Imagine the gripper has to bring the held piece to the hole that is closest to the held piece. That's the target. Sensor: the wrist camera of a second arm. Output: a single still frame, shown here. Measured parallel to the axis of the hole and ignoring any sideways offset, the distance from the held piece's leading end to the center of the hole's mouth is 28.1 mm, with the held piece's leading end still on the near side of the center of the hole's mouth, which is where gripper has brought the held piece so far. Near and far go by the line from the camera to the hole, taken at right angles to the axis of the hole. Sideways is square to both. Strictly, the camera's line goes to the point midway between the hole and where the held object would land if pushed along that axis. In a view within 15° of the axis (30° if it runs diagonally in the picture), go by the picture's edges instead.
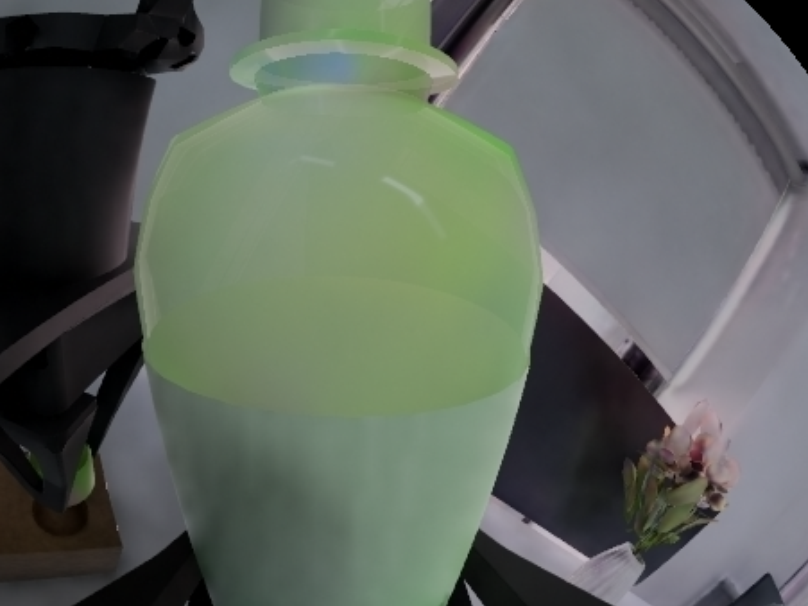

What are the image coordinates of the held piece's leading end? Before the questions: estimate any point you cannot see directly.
[63, 480]
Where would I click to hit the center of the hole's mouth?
[60, 510]
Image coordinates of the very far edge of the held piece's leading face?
[66, 456]
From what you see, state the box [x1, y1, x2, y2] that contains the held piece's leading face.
[32, 456, 94, 507]
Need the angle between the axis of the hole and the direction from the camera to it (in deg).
34.6 degrees
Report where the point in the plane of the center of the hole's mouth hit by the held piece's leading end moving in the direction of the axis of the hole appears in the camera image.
[59, 514]
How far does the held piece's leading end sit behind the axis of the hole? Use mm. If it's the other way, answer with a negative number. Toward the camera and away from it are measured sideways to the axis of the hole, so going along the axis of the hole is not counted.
-3
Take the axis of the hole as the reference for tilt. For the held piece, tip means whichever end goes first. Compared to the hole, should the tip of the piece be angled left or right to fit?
Left.
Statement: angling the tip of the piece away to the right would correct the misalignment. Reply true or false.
false
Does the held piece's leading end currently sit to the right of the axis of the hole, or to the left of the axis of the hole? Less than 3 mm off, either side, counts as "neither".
neither
